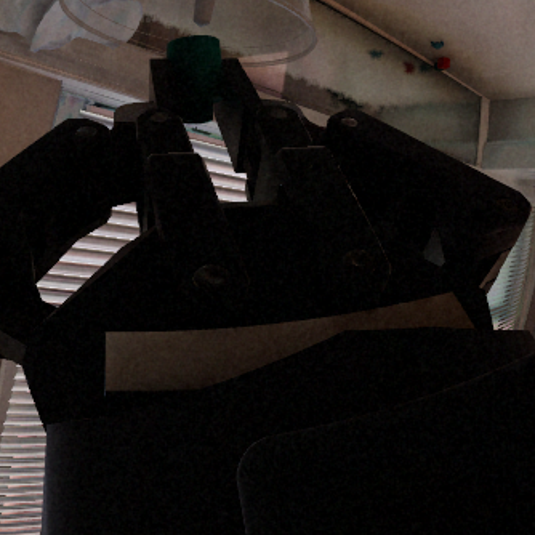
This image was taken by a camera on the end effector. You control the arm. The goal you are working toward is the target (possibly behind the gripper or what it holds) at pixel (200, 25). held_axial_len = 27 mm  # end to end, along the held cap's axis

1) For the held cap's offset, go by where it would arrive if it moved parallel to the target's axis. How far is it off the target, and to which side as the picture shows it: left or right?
1.8 mm to the left
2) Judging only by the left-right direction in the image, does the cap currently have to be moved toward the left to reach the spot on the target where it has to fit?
No
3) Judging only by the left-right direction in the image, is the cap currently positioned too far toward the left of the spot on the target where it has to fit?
Yes
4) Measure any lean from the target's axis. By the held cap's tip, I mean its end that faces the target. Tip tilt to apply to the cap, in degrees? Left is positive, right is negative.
-13°
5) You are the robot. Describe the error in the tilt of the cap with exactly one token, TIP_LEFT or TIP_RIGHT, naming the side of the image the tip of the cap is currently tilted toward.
TIP_LEFT
